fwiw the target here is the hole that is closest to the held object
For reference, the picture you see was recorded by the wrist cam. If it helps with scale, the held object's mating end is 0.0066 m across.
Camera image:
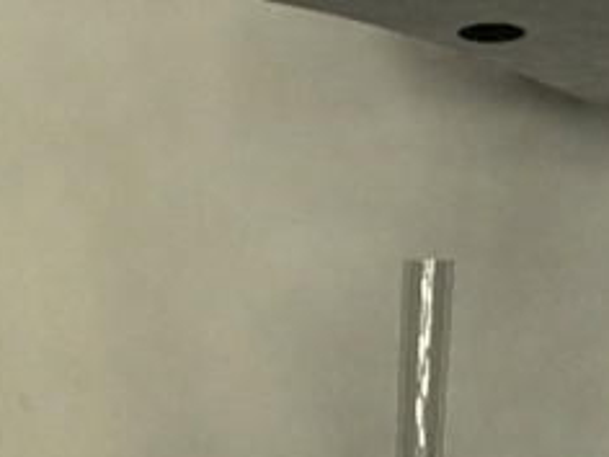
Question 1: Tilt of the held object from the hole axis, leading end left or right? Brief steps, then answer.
Leading end at (428, 259)
20 mm back along its center line: (421, 411)
If it were straight, that would be at (434, 413)
The difference has a component of 13.4 px left
At about 7.84 px/mm, that's 13.4 / 7.84 = 1.7 mm
Its tail end leans asin(1.7 / 20) = 5° that way, so its leading end points right
Answer: Right
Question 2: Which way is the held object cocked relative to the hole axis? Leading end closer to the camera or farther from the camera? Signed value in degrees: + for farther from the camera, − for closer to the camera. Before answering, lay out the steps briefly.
Leading end at (428, 259)
20 mm back along its center line: (421, 411)
If it were straight, that would be at (434, 413)
The difference has a component of 1.3 px farther from the camera
At about 1.19 px/mm, that's 1.3 / 1.19 = 1.1 mm
Its tail end leans asin(1.1 / 20) = 3° that way, so its leading end points closer to the camera
Answer: -3
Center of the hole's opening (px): (491, 33)
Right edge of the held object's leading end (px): (456, 260)
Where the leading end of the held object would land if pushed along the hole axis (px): (423, 37)
